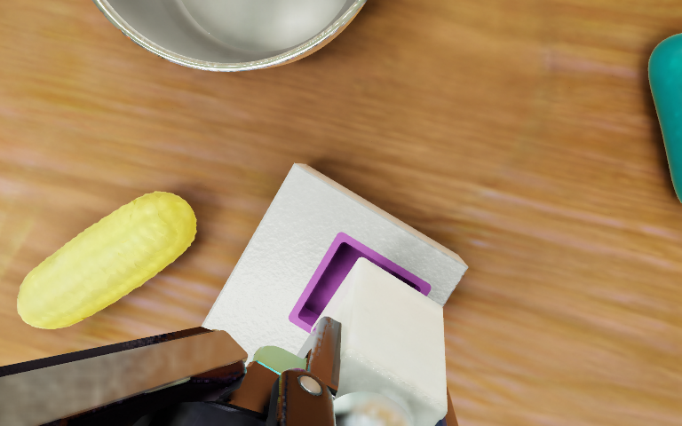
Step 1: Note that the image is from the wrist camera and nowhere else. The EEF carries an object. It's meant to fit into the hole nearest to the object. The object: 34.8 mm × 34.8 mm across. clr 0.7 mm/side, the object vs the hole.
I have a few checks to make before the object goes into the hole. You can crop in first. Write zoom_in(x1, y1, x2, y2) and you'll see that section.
zoom_in(230, 166, 490, 426)
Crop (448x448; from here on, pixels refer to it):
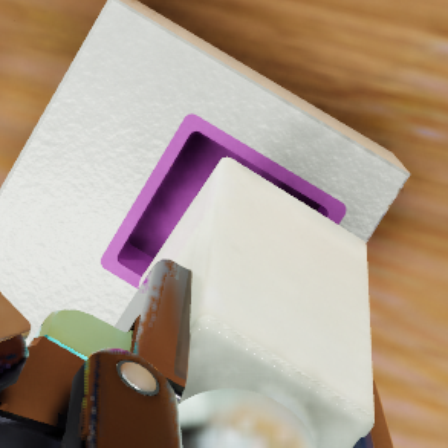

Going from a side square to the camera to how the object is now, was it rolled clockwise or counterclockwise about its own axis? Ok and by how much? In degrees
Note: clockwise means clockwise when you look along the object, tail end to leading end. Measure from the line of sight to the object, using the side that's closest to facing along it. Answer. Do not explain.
Clockwise, 28°

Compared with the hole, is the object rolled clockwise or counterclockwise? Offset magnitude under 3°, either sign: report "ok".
ok

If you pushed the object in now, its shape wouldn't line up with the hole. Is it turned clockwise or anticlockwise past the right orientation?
It's turned clockwise past it.

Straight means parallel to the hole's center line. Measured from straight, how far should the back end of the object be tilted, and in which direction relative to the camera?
9°, toward the camera

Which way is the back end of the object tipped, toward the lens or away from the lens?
Away from the lens

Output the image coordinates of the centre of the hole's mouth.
(221, 236)

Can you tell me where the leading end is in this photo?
(251, 262)

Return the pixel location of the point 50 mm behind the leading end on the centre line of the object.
(238, 413)

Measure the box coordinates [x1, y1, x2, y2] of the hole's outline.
[114, 128, 331, 342]

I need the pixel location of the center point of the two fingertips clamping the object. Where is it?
(235, 364)

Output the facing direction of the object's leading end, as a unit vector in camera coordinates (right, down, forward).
[0.11, -0.24, 0.96]

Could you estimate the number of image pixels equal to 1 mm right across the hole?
4.4

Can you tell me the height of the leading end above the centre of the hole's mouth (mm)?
16 mm

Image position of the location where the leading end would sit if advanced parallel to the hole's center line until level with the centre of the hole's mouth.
(252, 241)
